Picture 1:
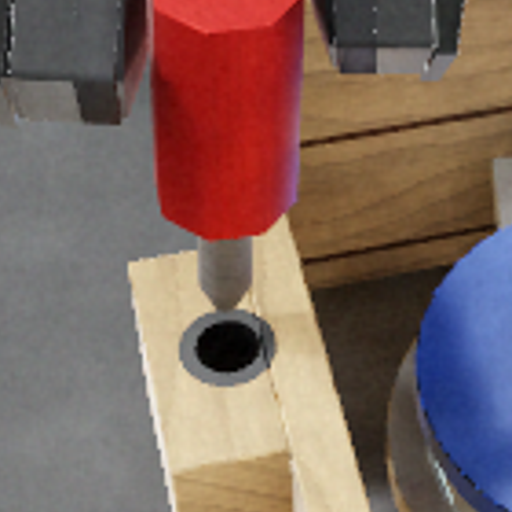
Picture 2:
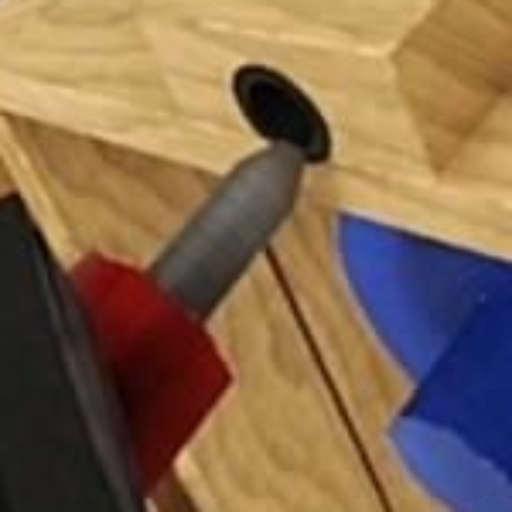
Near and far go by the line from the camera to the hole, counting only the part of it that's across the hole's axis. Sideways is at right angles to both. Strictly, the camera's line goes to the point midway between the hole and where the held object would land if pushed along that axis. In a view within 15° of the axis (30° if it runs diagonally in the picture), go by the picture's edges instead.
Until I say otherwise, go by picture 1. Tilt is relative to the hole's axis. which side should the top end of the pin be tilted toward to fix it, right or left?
left
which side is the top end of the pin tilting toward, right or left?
right
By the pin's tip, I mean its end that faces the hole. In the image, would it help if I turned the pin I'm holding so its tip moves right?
Yes
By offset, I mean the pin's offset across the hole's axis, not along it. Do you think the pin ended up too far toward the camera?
No
